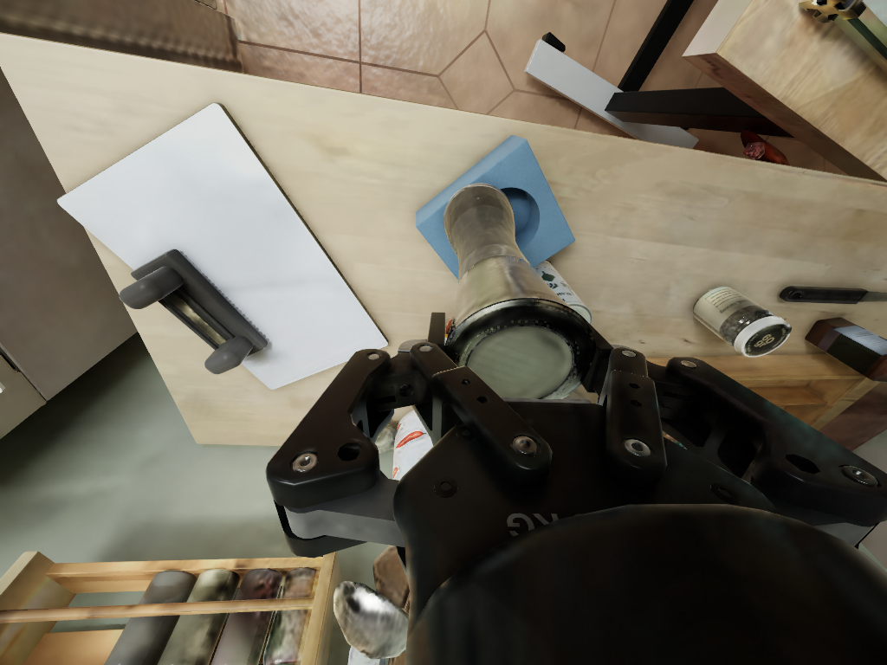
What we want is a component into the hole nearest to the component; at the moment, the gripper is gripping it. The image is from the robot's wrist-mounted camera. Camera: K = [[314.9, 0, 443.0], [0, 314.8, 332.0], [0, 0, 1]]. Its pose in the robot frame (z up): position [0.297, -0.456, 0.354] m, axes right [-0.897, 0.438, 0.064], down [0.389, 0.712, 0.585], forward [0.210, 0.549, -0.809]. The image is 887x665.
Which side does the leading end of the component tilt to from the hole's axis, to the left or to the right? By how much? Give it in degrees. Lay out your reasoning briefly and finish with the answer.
Leading end at (478, 220)
50 mm back along its center line: (483, 241)
If it were straight, that would be at (488, 240)
The difference has a component of 4.5 px to the left
At about 1.28 px/mm, that's 4.5 / 1.28 = 3.5 mm
Its tail end leans asin(3.5 / 50) = 4° that way, so its leading end points to the right
=> 4 degrees right
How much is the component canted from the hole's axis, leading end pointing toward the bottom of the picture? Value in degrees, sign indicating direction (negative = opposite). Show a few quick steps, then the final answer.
Leading end at (478, 220)
50 mm back along its center line: (483, 241)
If it were straight, that would be at (488, 240)
The difference has a component of 1.5 px toward the bottom of the picture
At about 1.27 px/mm, that's 1.5 / 1.27 = 1.2 mm
Its tail end leans asin(1.2 / 50) = 1° that way, so its leading end points toward the top of the picture
=> -1
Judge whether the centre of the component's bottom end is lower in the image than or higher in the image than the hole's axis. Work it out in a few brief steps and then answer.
Leading end at (478, 220), hole at (506, 223)
Gap along the axis ≈ 15.7 mm
Pushed straight in, it lands at (475, 215)
Its miss has a component of 8.1 px toward the top of the picture
Scale that way ≈ 1.08 px/mm
Offset = 8.1 / 1.08 = 7.5 mm
=> higher
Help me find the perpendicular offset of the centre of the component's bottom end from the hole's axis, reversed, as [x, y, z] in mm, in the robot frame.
[-24.3, 20.2, 0.0]
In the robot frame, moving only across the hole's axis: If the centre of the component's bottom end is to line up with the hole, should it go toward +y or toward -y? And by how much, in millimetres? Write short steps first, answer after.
Move to the right ≈ 30.7 mm, along [-0.90, 0.44, 0.00]
Move toward the bottom of the picture ≈ 7.5 mm, along [0.44, 0.90, 0.00]
y: 30.7 × 0.44 + 7.5 × 0.9 = 20.3 mm
=> 20.3 mm +y
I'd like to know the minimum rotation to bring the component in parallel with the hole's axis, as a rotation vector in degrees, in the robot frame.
[-1, -4, 0]
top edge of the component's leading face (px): (480, 182)
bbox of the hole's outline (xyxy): [473, 187, 539, 255]
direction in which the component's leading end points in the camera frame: [0.01, -0.60, 0.80]
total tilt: 4 degrees
